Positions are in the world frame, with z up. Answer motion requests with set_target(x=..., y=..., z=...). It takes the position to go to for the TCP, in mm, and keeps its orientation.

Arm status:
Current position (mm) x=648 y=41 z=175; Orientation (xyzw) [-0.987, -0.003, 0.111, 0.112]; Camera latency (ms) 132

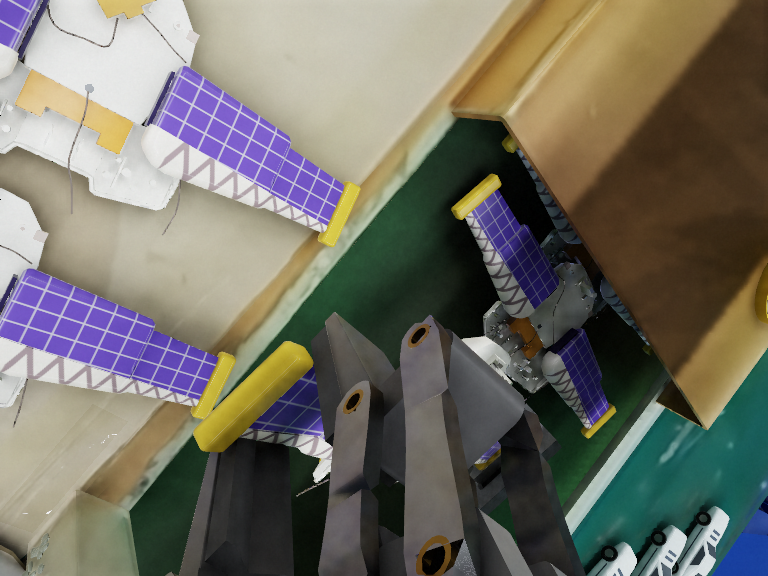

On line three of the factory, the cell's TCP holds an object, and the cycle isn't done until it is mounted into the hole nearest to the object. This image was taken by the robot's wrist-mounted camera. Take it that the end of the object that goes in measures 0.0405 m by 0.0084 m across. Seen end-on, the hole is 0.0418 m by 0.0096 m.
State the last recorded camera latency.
132 ms
